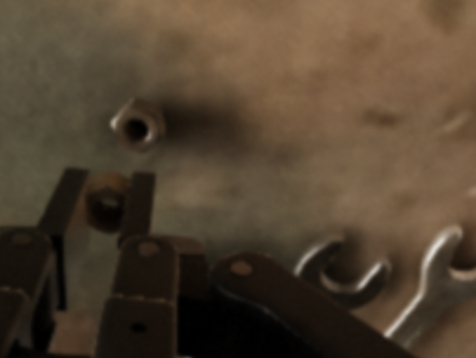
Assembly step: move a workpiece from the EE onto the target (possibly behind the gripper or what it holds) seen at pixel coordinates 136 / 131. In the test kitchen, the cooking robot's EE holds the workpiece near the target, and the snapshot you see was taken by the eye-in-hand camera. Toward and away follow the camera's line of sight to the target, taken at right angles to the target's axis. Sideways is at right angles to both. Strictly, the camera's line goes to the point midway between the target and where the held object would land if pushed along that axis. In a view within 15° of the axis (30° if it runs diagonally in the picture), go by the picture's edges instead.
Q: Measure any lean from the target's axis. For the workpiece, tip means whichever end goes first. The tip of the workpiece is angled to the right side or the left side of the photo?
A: It is angled to the left side.

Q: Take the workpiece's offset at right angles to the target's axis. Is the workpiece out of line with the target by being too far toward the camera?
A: No

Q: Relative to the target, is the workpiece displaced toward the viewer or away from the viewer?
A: Away from the viewer

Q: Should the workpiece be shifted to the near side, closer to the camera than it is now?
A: Yes
